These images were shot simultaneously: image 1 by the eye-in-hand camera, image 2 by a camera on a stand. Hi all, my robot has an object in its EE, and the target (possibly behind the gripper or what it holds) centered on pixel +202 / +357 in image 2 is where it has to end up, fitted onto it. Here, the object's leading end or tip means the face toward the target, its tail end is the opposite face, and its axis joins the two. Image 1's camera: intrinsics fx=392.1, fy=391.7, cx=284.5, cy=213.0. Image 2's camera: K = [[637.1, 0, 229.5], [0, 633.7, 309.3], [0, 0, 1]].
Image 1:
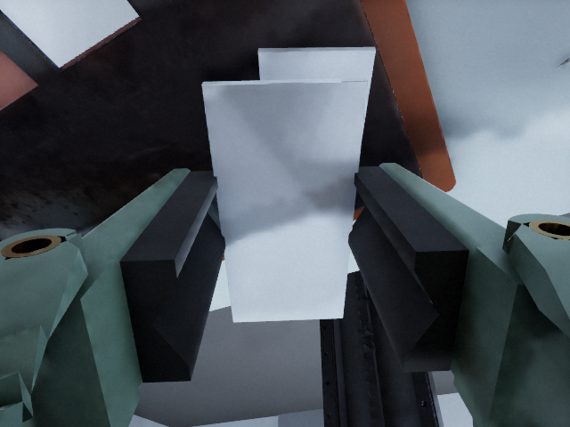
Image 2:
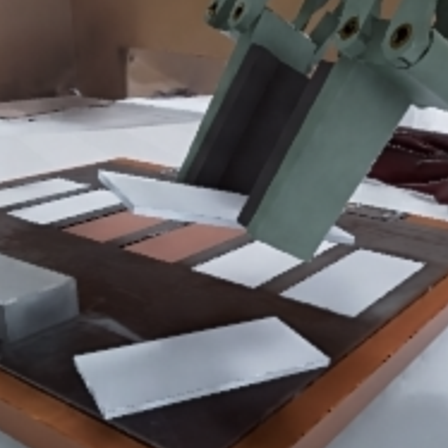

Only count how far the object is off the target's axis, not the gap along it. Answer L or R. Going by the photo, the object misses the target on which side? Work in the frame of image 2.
R
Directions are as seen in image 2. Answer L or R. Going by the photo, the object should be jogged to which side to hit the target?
L
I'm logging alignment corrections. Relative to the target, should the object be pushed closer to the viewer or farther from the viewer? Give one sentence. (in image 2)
It should be pushed closer to the viewer.
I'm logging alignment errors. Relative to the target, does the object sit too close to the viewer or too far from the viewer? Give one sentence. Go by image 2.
It sits too far from the viewer.
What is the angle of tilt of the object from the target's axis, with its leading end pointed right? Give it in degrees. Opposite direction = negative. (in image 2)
-14.0
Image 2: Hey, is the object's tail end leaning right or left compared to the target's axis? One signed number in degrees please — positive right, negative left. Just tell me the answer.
14.0
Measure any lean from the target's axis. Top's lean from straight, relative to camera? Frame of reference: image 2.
3.0° away from the camera.
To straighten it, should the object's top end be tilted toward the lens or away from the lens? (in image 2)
Toward the lens, 3.0 degrees.
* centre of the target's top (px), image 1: (312, 149)
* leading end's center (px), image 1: (286, 221)
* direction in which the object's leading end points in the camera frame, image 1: [-0.04, -0.57, 0.82]
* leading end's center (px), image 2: (228, 211)
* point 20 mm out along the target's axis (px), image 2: (202, 301)
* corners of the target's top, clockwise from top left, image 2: (72, 356), (275, 315), (331, 358), (104, 413)
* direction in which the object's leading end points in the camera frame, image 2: [-0.26, 0.90, 0.36]
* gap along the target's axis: 4.51 cm
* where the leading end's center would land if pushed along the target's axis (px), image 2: (225, 339)
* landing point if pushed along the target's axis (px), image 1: (288, 121)
